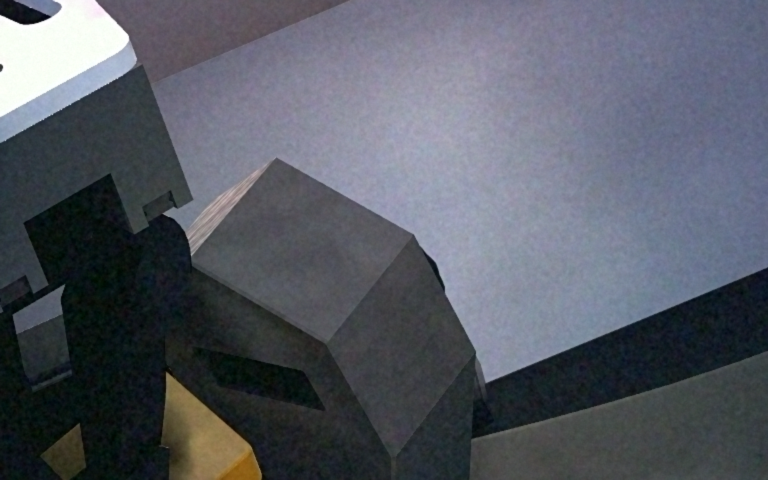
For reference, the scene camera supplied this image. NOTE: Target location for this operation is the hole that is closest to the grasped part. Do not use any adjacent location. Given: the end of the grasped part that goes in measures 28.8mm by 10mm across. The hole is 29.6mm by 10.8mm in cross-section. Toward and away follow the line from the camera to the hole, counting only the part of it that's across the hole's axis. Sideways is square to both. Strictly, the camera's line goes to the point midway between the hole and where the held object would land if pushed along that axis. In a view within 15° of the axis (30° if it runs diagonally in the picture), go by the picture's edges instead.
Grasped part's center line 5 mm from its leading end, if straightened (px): (193, 438)
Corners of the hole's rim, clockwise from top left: (189, 345), (303, 371), (327, 412), (214, 385)
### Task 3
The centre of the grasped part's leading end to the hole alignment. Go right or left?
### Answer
Right
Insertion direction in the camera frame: [0.55, -0.68, 0.48]
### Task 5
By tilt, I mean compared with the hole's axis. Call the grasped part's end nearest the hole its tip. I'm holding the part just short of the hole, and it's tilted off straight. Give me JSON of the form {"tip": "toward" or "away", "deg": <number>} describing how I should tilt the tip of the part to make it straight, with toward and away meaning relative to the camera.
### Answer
{"tip": "away", "deg": 10.2}
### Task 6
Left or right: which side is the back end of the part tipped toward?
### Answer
Left
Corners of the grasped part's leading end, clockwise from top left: (154, 359), (254, 447), (266, 477), (166, 390)
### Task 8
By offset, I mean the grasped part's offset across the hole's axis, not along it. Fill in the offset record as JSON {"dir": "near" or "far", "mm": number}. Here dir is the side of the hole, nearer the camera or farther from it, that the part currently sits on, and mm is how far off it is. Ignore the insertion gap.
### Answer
{"dir": "near", "mm": 1}
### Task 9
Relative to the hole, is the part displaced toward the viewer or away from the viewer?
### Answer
Toward the viewer
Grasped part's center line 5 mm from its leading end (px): (189, 435)
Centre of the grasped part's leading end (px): (209, 418)
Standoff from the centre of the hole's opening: 13 mm
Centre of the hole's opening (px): (257, 378)
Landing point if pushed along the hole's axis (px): (250, 368)
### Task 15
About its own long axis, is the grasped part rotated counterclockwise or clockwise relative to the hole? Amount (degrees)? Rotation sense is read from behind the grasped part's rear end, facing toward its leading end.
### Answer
Clockwise, 19.1 degrees
